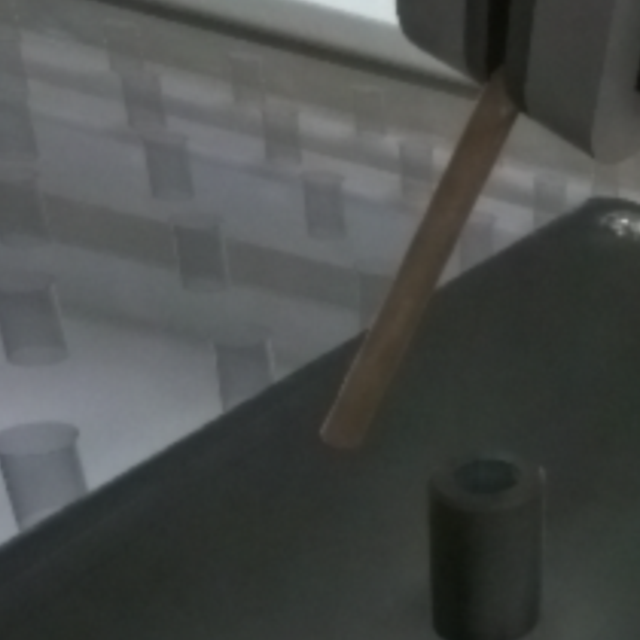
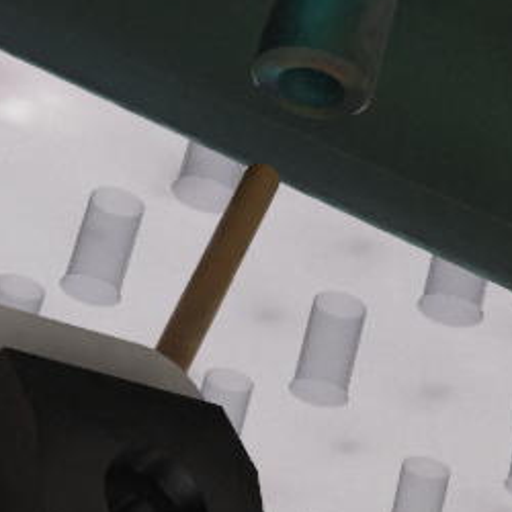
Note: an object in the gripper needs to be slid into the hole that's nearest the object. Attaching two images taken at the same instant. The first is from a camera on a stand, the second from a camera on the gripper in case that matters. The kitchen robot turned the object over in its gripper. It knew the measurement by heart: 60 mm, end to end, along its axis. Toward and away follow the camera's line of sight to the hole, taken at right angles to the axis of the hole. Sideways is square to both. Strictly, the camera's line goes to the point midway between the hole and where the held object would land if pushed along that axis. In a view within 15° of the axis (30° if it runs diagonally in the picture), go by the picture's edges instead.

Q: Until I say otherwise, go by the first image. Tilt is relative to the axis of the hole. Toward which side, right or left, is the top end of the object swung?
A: right
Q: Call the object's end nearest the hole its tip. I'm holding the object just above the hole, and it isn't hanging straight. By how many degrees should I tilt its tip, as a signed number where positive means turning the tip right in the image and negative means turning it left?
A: 22°
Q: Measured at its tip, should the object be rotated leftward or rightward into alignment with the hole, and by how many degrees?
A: Rightward, 22°
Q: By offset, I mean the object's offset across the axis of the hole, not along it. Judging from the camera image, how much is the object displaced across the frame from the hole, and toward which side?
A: 9.3 mm toward the left
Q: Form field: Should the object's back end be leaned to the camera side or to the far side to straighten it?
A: The back end should be leaned 3° to the camera side.
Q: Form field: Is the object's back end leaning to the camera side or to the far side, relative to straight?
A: The back end leans 3° to the far side.
